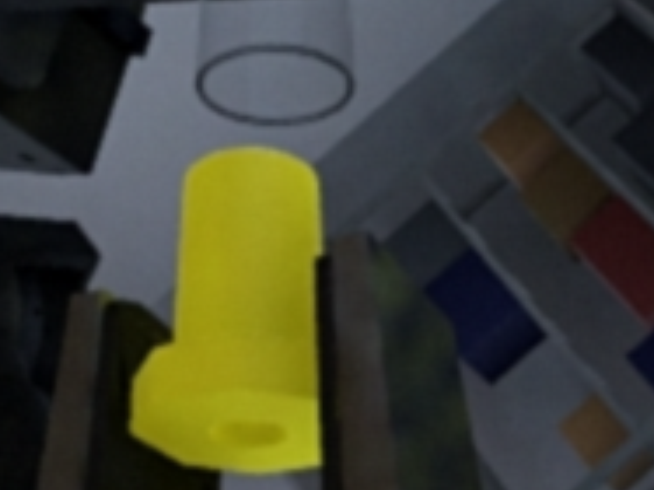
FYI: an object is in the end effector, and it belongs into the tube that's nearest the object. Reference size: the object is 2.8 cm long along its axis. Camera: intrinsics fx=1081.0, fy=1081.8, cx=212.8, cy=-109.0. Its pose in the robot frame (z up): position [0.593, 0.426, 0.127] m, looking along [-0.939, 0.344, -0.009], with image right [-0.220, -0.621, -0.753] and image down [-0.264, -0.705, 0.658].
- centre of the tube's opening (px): (274, 90)
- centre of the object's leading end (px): (251, 182)
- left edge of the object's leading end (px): (184, 181)
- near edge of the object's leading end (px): (250, 146)
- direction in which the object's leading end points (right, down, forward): [0.03, -0.71, 0.70]
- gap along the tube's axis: 8 mm
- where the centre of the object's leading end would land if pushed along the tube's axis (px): (251, 123)
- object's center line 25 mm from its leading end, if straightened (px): (247, 407)
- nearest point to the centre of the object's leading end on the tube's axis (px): (274, 150)

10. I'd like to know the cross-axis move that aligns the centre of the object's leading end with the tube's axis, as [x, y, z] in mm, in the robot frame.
[7.4, 0.0, -5.3]

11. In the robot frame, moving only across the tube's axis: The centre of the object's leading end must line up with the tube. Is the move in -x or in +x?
+x

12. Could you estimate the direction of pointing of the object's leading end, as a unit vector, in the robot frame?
[-0.48, 0.72, -0.50]

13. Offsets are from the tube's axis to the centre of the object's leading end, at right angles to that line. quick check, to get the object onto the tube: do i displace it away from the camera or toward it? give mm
toward the camera, 9 mm

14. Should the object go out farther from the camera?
No
